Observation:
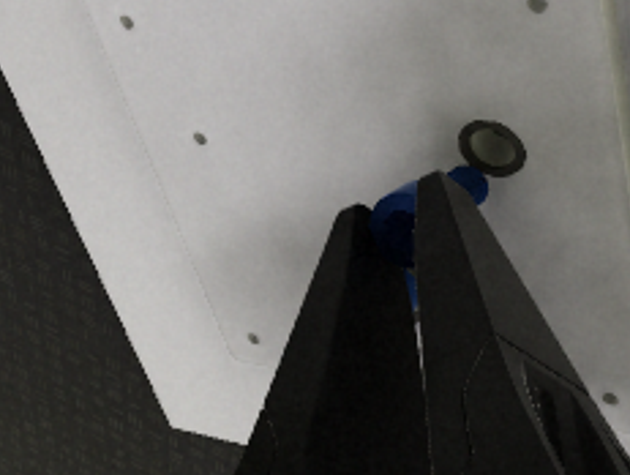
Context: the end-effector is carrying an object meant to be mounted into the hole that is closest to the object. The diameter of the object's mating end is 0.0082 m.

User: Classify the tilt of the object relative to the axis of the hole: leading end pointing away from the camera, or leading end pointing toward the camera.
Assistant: Away

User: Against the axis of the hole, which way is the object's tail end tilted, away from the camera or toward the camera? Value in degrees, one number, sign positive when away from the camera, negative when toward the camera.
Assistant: -18

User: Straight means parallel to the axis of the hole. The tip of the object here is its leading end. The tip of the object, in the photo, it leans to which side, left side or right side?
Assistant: right

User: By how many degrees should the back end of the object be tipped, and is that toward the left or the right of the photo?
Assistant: 11°, toward the right.

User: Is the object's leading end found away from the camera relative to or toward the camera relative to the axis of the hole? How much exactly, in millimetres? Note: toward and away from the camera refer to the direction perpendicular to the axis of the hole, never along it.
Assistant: Away, 8.9 mm

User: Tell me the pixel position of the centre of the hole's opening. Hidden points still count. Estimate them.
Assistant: (491, 149)

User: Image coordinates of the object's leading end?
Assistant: (468, 185)

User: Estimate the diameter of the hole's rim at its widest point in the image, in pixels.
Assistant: 48 px

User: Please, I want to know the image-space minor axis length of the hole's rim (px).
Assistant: 36 px

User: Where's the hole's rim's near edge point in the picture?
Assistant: (500, 132)

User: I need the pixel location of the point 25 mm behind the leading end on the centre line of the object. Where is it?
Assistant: (411, 225)

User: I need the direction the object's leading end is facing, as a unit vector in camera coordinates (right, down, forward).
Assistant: [0.46, -0.13, 0.88]

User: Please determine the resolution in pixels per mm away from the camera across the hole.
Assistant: 4.2

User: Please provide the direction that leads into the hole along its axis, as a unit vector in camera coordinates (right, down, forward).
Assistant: [0.41, -0.48, 0.78]

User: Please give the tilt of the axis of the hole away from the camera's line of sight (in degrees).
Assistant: 40°

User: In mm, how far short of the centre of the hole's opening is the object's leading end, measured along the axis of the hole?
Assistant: 2.0 mm

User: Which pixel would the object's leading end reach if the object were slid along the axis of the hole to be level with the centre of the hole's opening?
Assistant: (472, 179)
